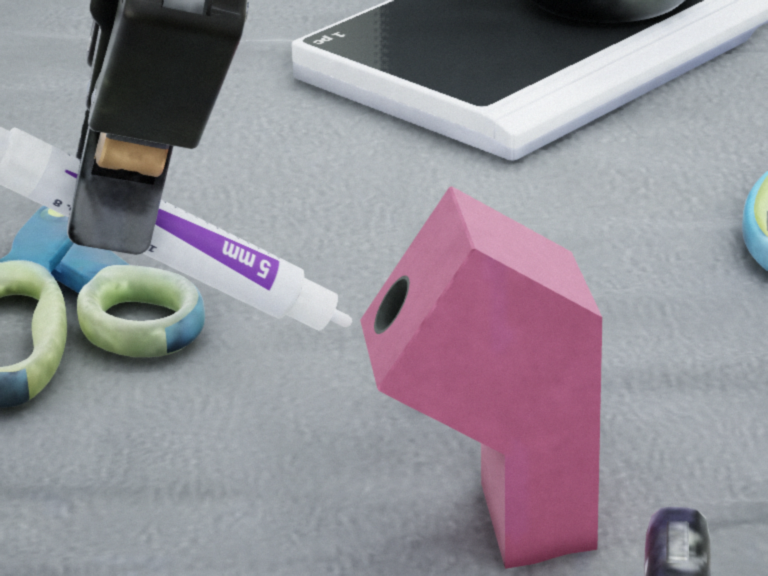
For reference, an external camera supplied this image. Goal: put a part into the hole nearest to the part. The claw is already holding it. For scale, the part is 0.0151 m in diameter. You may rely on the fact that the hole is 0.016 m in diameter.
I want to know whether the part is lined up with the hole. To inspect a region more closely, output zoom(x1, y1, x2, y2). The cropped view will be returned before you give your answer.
zoom(150, 200, 420, 470)
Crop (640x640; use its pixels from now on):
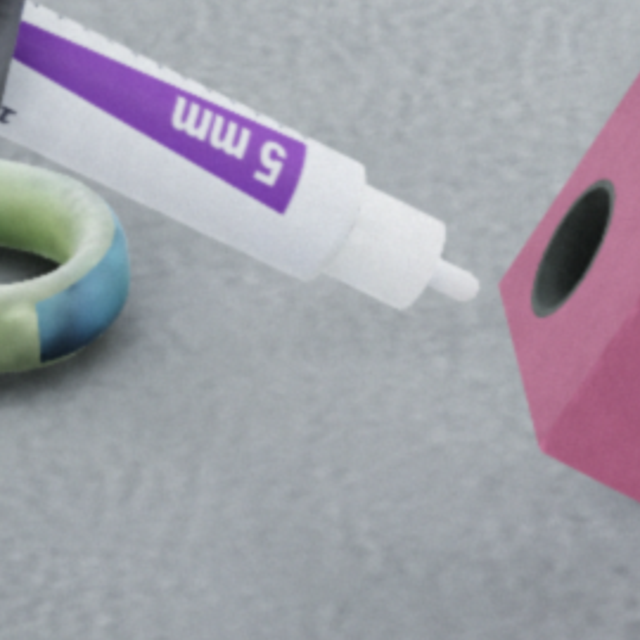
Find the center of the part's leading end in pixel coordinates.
x=476, y=292
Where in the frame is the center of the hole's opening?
x=572, y=248
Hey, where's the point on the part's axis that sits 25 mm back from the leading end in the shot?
x=292, y=202
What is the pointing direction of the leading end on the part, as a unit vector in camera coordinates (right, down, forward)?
[0.84, 0.42, 0.33]
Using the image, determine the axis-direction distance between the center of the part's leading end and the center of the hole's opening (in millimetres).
8 mm
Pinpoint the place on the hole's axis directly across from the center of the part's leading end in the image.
x=515, y=218
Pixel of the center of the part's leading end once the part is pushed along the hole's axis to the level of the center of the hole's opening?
x=534, y=322
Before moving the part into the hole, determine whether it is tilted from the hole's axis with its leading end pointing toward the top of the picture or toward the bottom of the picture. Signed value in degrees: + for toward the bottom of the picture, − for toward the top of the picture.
-1.2
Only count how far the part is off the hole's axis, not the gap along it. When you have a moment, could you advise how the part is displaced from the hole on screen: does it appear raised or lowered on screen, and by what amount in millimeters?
Lowered, 10 mm
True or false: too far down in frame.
True
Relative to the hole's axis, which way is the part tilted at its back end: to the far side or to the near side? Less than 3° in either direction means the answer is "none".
none
